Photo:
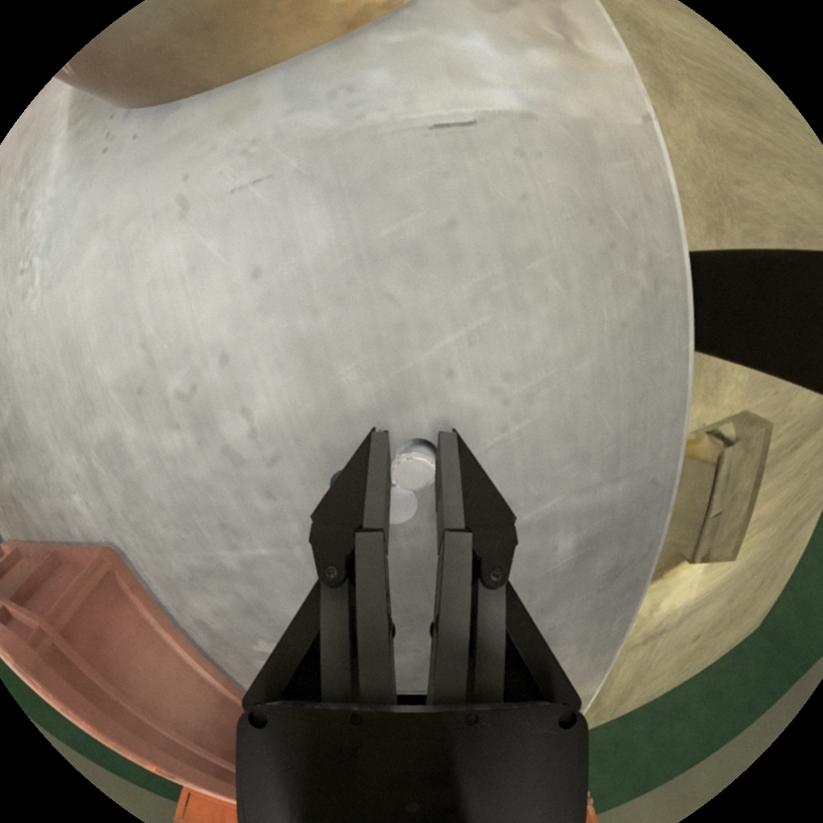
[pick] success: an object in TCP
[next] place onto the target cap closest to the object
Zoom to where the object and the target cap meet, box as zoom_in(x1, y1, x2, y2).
zoom_in(360, 410, 470, 520)
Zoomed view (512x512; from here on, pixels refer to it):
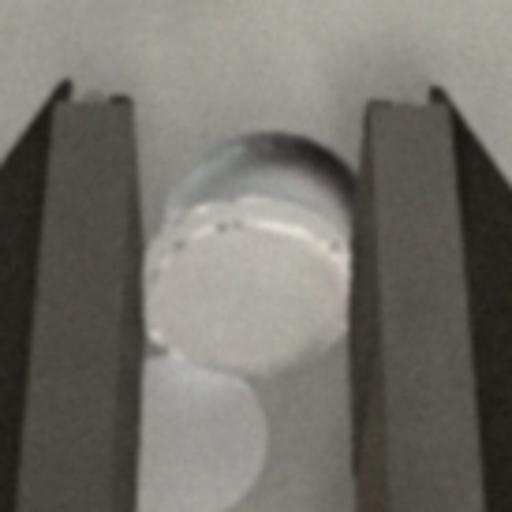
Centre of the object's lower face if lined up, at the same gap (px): (272, 263)
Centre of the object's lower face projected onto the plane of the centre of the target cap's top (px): (245, 260)
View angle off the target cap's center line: 27°
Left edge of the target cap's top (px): (161, 252)

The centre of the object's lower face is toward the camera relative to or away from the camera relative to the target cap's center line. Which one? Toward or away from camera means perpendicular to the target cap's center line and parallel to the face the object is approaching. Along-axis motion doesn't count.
Away

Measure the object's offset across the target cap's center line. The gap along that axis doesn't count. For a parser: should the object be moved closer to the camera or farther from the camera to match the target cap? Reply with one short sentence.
It should be moved closer to the camera.
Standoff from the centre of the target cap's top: 4.2 mm

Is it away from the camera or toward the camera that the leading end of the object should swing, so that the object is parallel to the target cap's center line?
Away
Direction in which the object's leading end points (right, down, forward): [-0.04, -0.51, 0.86]
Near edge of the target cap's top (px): (259, 143)

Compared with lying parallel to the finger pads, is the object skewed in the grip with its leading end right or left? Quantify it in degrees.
Can't tell exactly from this view: probably between 6° left and 22° right. A closer look or another angle would help.
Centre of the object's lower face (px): (247, 283)
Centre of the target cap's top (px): (269, 241)

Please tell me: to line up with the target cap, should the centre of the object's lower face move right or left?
Right
